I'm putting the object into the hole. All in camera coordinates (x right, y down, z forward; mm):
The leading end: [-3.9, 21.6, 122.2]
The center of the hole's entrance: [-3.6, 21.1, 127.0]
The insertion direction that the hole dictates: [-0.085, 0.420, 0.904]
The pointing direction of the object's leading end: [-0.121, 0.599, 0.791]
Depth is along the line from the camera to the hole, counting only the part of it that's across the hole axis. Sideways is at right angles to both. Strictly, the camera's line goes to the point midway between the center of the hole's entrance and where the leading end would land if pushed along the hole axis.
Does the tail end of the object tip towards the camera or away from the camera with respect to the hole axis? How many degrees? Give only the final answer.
Away, 12°

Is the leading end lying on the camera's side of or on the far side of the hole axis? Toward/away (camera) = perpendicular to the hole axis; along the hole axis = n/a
Camera's side

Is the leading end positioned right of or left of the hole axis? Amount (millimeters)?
Left, 0.1 mm
